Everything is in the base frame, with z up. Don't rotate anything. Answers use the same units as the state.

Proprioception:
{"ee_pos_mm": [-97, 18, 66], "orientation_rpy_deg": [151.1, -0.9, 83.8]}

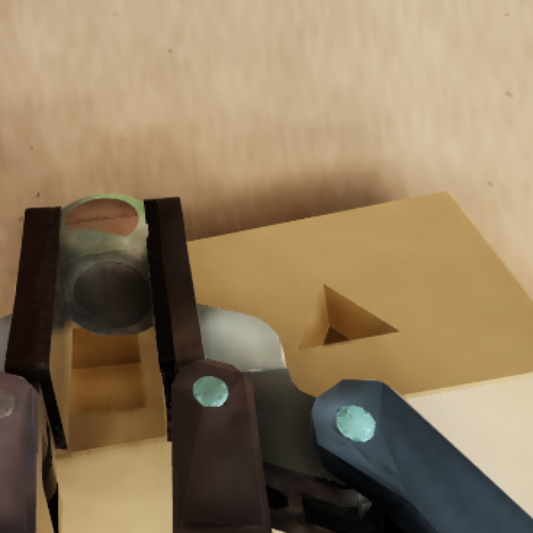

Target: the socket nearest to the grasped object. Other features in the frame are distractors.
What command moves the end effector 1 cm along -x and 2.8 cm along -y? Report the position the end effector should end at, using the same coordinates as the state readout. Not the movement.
[-107, -10, 66]
